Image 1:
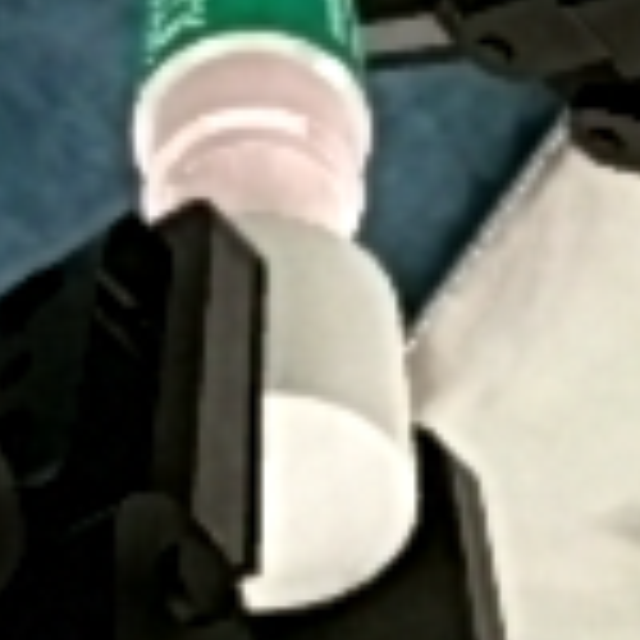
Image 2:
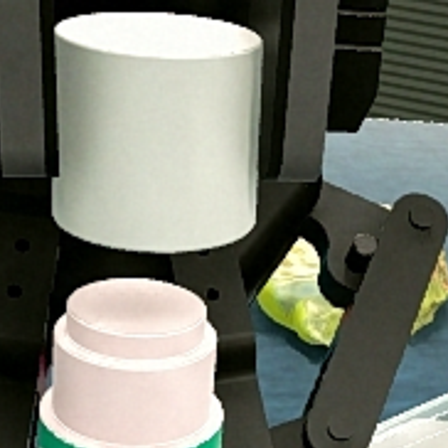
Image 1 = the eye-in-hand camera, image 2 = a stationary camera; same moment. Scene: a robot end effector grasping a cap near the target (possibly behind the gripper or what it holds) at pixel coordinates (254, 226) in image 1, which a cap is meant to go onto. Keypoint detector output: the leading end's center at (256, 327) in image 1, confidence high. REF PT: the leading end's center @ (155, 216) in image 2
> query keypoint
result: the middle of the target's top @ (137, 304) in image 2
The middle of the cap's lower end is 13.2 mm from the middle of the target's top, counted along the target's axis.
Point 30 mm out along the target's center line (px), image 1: (258, 436)
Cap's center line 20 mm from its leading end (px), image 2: (158, 63)
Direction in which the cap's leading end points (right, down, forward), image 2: [-0.08, 0.90, 0.44]
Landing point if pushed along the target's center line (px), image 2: (150, 308)
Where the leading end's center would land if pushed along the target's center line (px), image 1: (254, 243)
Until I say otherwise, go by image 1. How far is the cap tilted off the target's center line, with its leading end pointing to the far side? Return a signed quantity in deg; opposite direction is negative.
1
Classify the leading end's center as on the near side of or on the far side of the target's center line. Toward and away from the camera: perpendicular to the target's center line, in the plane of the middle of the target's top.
Far side
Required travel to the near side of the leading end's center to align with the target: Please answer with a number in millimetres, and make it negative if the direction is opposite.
2
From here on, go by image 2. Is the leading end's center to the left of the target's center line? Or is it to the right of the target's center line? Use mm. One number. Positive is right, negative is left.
2
